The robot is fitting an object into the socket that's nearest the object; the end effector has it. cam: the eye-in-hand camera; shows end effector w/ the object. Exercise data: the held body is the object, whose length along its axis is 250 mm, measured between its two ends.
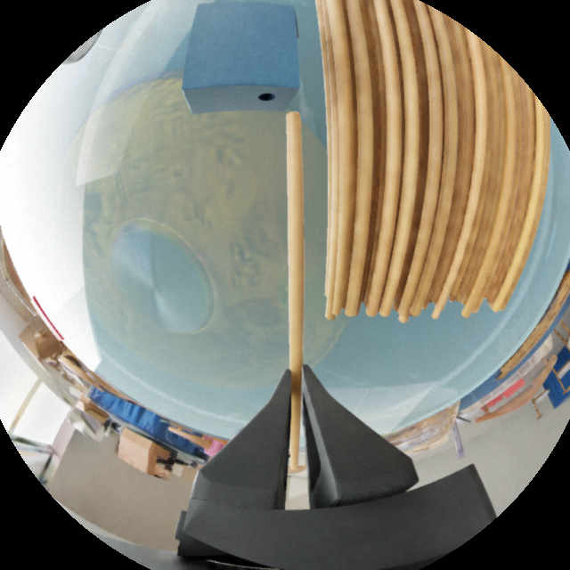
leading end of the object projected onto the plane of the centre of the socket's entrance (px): [292, 95]
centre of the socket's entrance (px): [266, 97]
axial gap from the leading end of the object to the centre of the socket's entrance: 8.3 mm

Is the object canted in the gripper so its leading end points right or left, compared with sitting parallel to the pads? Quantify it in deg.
left, 1°
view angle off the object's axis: 65°
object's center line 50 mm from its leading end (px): [296, 239]
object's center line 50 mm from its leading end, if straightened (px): [296, 239]
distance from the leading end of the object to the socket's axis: 9.8 mm
